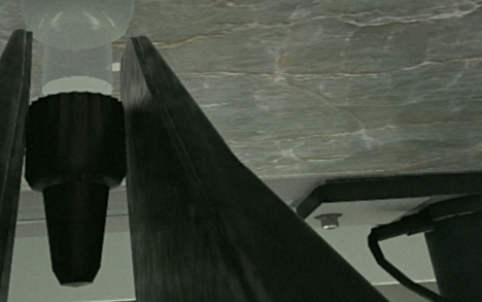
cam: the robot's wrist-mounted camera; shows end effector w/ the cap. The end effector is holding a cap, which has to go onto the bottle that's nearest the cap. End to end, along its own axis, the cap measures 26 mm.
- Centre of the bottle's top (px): (77, 90)
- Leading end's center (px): (75, 107)
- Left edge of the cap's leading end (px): (26, 109)
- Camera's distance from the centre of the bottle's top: 11.0 cm
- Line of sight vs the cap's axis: 71°
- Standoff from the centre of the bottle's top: 4 mm
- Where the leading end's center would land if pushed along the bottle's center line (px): (76, 82)

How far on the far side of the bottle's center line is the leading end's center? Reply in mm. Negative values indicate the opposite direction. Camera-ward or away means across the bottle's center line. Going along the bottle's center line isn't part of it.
-3

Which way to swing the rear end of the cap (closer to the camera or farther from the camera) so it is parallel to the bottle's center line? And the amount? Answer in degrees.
1° closer
